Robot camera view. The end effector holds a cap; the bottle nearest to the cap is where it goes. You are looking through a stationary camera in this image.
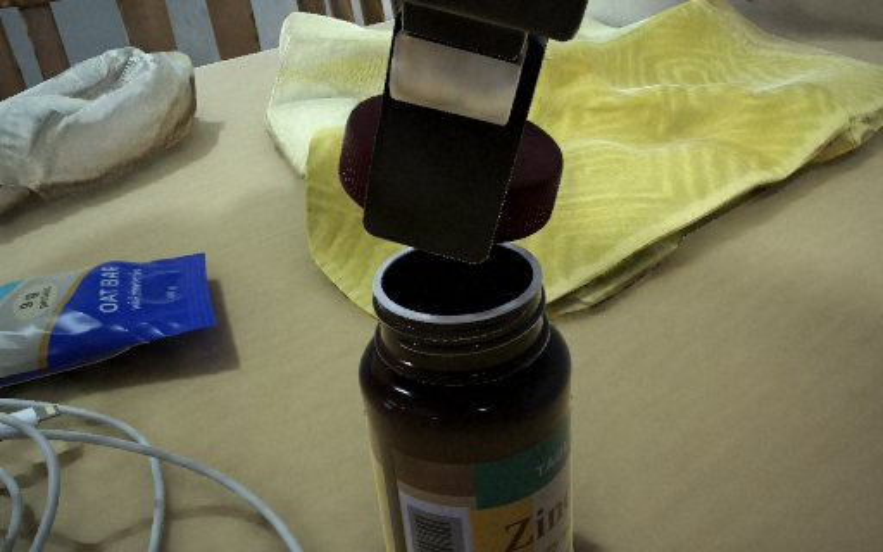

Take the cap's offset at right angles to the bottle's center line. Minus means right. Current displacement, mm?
0.7 mm
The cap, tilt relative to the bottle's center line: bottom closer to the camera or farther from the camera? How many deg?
4.6 degrees farther
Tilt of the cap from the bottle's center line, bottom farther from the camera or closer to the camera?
farther
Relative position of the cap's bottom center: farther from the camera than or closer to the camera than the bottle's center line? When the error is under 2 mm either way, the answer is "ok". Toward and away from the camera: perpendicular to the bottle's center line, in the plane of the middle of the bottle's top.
closer
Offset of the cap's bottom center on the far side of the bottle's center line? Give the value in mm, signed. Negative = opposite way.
-3.6
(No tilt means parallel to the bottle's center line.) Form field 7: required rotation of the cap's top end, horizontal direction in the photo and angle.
Left, 15.3°
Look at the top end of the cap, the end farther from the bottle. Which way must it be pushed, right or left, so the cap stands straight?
Left
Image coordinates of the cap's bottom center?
(446, 185)
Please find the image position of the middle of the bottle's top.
(457, 274)
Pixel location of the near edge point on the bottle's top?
(461, 320)
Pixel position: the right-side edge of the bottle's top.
(543, 267)
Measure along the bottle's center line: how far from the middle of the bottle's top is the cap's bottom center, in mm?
21.5 mm
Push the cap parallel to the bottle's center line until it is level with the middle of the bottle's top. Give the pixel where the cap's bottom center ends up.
(454, 283)
